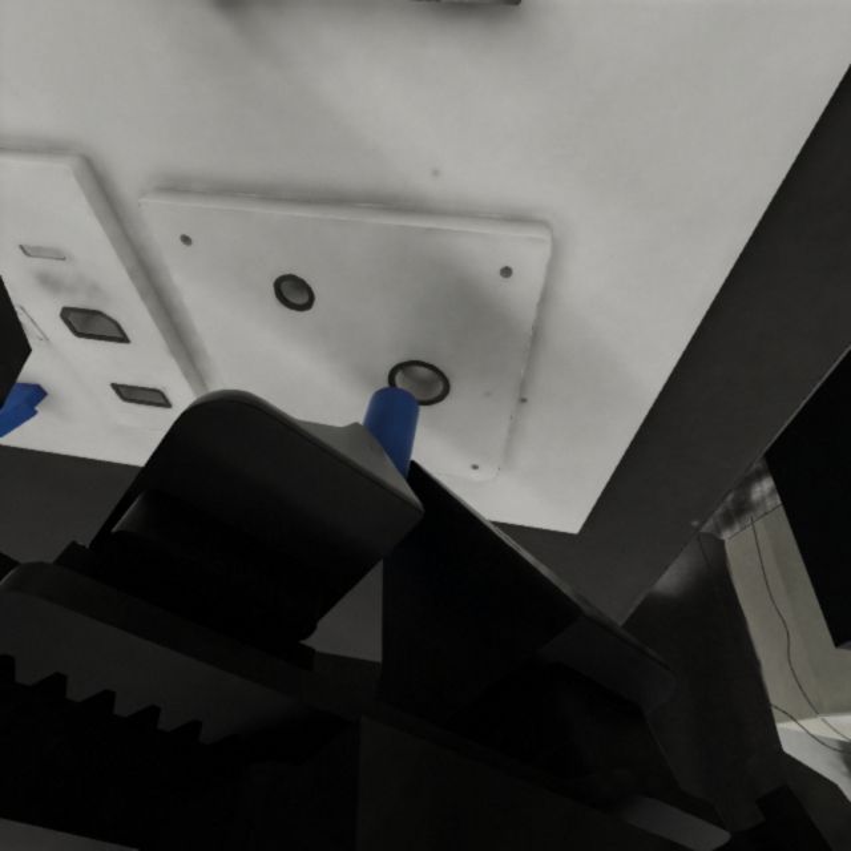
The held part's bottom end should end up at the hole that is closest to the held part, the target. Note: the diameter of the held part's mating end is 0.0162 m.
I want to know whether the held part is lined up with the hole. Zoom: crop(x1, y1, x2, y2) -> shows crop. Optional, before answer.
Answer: crop(330, 300, 520, 490)
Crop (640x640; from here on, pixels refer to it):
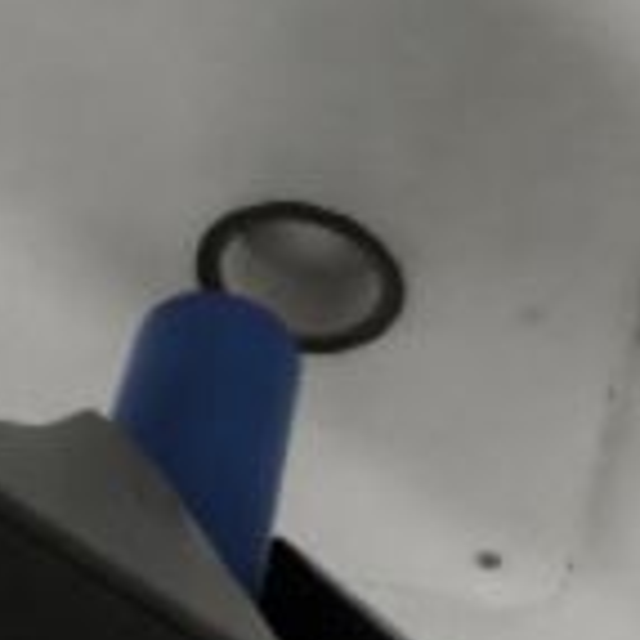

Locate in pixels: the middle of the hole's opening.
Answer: (299, 281)

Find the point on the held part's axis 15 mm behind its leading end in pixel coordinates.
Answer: (190, 463)

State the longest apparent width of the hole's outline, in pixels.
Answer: 163 px

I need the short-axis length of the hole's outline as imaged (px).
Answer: 112 px

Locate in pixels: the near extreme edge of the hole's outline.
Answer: (316, 224)

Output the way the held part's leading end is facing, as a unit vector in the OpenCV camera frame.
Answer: [0.11, -0.64, 0.76]

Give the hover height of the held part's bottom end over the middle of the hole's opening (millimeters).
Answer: 15.8 mm

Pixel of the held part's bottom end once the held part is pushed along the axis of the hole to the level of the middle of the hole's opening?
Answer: (251, 241)

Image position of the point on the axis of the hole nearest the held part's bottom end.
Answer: (270, 397)

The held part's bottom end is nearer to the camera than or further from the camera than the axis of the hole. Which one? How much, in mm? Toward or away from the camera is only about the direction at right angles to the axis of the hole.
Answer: nearer, 3.7 mm

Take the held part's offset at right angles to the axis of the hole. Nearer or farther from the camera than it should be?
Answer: nearer

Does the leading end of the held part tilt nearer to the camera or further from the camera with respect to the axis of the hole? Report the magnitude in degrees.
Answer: further, 10°

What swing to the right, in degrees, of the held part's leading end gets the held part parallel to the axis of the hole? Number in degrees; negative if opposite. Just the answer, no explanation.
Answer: 1
